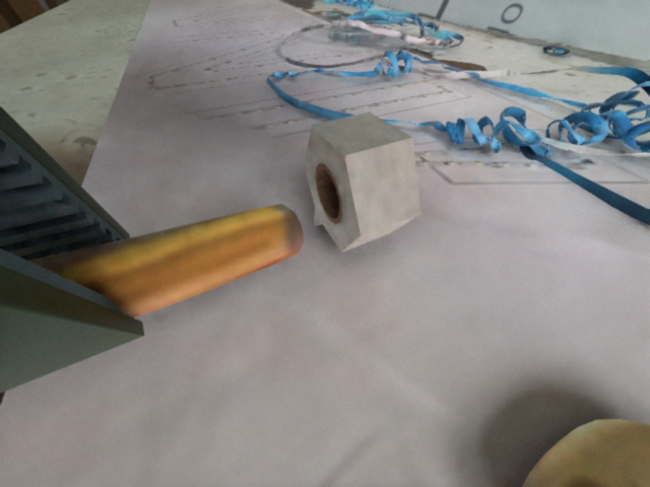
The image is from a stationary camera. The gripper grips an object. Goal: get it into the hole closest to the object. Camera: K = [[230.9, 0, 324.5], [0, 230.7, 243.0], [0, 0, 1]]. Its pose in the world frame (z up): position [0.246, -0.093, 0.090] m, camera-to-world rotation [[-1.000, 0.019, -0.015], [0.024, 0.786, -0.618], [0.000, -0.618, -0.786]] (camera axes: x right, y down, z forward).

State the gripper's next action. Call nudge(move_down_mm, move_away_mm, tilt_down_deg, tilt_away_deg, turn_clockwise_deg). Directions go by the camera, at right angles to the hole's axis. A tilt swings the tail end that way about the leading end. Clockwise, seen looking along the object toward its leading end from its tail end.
nudge(-7.2, 7.1, 4, 6, 0)
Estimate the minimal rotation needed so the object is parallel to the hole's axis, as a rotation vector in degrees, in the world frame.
[-3, 6, -1]
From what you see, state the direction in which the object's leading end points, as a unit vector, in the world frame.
[-0.90, -0.42, -0.12]
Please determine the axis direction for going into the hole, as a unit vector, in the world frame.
[-0.91, -0.40, 0.00]
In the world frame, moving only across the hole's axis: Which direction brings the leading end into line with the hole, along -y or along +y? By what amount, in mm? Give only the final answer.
-y, 9.3 mm
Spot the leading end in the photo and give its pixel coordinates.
(297, 228)
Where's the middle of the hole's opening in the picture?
(327, 194)
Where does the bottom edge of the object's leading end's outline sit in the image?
(303, 249)
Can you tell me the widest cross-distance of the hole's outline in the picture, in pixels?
51 px
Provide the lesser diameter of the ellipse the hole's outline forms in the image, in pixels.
17 px
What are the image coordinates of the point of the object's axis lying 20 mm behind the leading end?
(228, 246)
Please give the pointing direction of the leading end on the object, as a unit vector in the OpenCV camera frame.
[0.89, -0.28, 0.37]
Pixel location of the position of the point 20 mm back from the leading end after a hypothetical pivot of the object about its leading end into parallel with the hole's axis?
(230, 250)
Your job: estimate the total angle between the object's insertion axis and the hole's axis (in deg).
7 degrees
